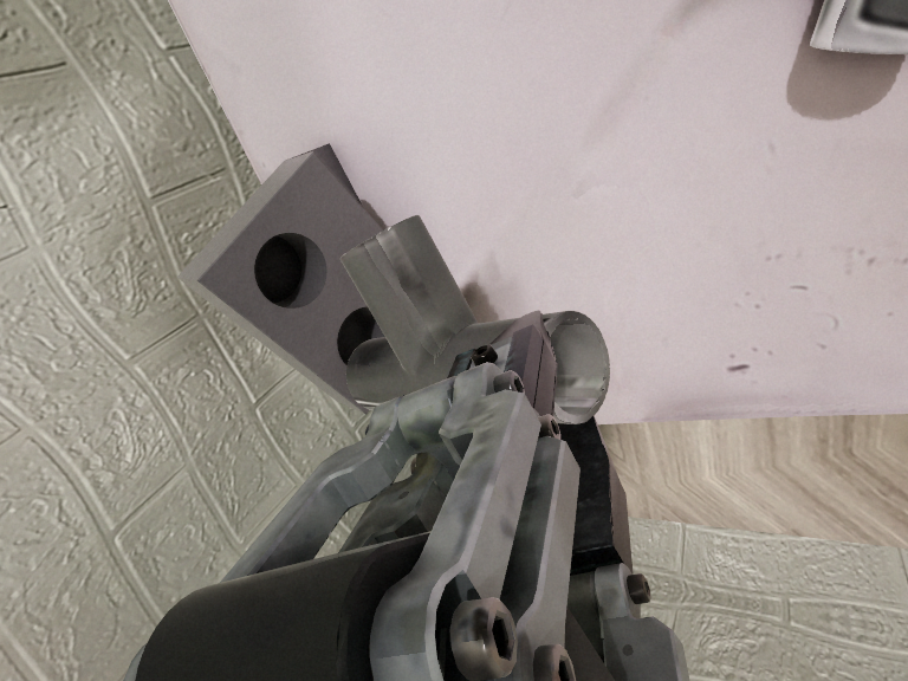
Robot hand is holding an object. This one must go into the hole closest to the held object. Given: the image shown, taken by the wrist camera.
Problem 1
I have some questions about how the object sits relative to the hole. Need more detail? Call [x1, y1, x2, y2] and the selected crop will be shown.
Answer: [190, 230, 430, 470]
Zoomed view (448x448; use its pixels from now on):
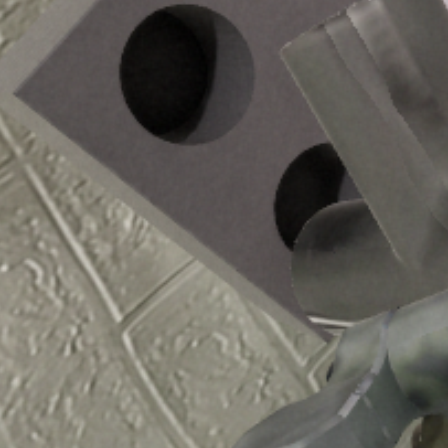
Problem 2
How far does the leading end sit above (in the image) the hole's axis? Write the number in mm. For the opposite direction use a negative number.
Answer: -13.7
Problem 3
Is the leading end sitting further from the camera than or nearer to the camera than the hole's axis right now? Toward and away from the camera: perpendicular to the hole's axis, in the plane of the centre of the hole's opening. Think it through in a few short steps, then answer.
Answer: Leading end at [350, 268], hole at [330, 204]
Gap along the axis ≈ 32.1 mm
Pushed straight in, it lands at [284, 246]
Its miss has a component of 32.1 px nearer to the camera
Scale that way ≈ 3.37 px/mm
Offset = 32.1 / 3.37 = 9.5 mm
So: Nearer
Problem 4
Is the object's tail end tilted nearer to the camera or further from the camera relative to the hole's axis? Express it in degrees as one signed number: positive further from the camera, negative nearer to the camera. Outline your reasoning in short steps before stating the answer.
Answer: Leading end at [350, 268]
30 mm back along its center line: [425, 265]
If it were straight, that would be at [427, 294]
The difference has a component of 8.5 px nearer to the camera
At about 3.8 px/mm, that's 8.5 / 3.8 = 2.2 mm
Its tail end leans asin(2.2 / 30) = 4° that way, so its leading end points further from the camera
So: -4
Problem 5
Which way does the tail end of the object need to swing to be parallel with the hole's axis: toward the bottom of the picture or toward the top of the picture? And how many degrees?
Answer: Down, 11 degrees
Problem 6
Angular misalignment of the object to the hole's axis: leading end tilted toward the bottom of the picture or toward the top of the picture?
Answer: Down
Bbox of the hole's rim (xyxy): [274, 142, 383, 265]
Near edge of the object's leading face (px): [291, 253]
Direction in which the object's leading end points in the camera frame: [-0.62, 0.07, 0.78]
